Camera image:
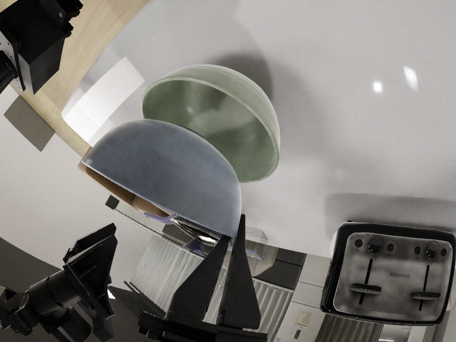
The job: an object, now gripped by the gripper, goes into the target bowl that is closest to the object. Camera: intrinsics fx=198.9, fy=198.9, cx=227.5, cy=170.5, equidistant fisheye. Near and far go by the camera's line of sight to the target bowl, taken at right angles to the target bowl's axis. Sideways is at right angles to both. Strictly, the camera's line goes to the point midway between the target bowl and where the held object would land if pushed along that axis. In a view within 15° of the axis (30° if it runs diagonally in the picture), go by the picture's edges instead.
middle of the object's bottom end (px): x=188, y=141
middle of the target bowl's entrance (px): x=203, y=141
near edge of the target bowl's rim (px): x=235, y=98
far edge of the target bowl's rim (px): x=187, y=165
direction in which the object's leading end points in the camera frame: [0.39, -0.87, 0.30]
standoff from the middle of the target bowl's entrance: 0.62 cm
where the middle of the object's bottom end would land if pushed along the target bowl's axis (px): x=191, y=135
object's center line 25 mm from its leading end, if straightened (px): x=173, y=164
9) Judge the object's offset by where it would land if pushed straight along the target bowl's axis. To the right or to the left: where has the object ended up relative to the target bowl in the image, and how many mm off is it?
To the left, 11.7 mm
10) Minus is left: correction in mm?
11.7 mm
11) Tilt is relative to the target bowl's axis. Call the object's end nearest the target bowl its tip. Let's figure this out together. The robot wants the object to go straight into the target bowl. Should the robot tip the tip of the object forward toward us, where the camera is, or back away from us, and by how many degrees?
Back away from us, 8 degrees.
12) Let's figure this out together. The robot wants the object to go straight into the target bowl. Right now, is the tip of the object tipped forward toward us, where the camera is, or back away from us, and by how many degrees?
Forward toward us, 8 degrees.
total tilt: 9 deg
